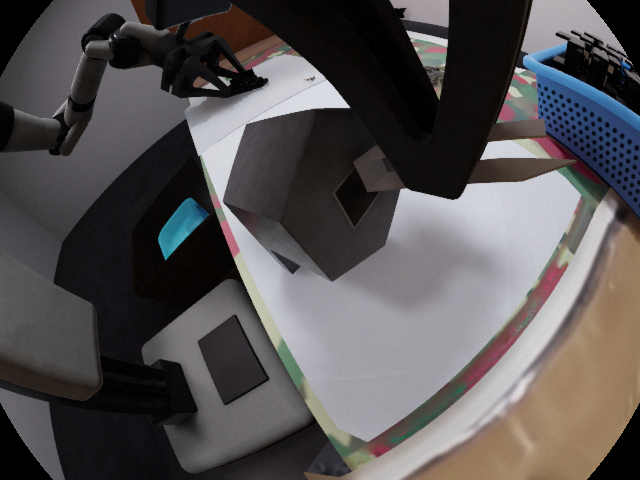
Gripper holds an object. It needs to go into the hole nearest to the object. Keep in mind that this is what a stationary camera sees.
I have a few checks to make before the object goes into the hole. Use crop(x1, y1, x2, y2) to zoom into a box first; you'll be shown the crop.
crop(250, 90, 450, 290)
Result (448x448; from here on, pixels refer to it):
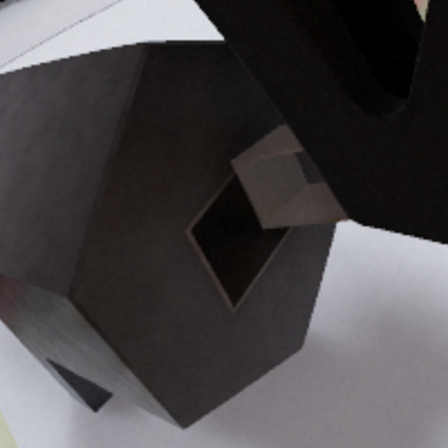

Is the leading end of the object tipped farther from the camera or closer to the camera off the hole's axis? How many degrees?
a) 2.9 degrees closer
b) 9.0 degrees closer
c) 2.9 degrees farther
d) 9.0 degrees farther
d

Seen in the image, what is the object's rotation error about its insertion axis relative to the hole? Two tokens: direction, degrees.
clockwise 12.7

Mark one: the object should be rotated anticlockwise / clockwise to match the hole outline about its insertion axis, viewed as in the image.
anticlockwise

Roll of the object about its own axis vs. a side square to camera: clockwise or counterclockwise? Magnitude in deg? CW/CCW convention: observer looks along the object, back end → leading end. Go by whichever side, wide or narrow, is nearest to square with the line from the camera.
counterclockwise, 19.8 degrees

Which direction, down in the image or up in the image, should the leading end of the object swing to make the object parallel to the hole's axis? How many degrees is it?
up, 11.8 degrees

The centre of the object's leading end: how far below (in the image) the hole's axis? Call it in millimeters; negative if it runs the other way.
-7.8

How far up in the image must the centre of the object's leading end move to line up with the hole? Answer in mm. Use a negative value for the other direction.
-7.8

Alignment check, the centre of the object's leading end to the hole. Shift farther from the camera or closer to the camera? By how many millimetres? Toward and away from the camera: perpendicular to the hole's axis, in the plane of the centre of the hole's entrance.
closer, 1.0 mm

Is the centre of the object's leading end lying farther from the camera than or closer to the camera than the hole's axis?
farther

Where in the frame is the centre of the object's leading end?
(271, 175)

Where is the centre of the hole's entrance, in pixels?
(246, 228)

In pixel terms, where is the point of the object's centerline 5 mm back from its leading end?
(298, 170)

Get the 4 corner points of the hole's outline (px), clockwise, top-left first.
(257, 147), (290, 226), (234, 307), (190, 230)

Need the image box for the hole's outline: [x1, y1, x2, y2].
[190, 147, 290, 307]

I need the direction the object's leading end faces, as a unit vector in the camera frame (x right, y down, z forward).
[-0.57, -0.07, 0.82]

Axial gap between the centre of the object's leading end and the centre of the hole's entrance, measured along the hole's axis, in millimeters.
2.5 mm

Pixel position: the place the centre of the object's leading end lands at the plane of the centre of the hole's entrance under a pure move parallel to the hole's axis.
(257, 174)

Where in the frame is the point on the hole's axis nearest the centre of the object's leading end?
(260, 230)
